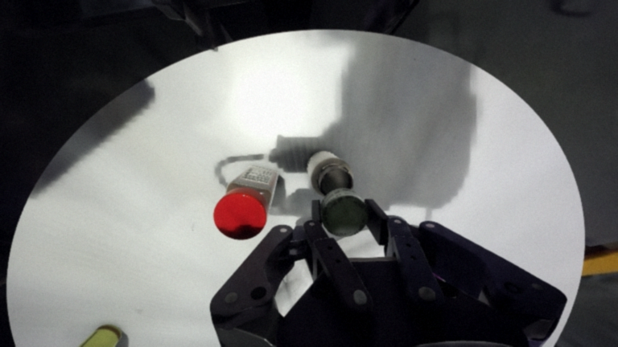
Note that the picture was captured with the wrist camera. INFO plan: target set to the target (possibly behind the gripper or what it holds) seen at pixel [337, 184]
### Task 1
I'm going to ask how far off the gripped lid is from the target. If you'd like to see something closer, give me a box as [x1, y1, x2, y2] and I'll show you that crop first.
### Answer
[280, 140, 380, 240]
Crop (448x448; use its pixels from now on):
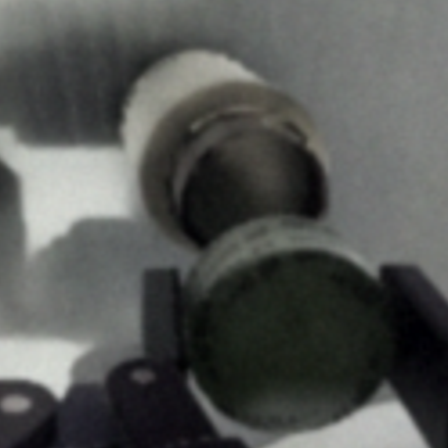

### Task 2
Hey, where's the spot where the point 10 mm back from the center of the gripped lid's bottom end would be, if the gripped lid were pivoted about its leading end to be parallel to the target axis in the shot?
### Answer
(292, 330)

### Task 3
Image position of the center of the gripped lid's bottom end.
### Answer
(278, 307)

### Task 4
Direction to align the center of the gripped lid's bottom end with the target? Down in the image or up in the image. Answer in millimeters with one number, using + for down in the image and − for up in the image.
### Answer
-15

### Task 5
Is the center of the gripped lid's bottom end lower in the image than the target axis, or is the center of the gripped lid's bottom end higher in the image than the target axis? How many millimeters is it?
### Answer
15 mm lower

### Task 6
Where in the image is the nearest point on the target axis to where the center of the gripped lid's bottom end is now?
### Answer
(283, 236)

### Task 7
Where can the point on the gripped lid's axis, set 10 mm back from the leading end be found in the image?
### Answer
(288, 333)

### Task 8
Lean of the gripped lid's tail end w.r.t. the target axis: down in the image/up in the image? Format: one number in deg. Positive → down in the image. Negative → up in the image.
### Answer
+4

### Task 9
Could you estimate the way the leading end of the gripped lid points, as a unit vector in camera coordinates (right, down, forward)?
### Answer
[-0.02, -0.30, 0.95]

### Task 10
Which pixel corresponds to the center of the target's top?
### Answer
(256, 201)

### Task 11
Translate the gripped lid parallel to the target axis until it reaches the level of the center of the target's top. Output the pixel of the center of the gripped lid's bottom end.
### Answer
(252, 265)

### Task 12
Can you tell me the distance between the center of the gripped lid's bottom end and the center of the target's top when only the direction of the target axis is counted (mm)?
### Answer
22

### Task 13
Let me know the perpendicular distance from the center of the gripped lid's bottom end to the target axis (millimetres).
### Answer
15
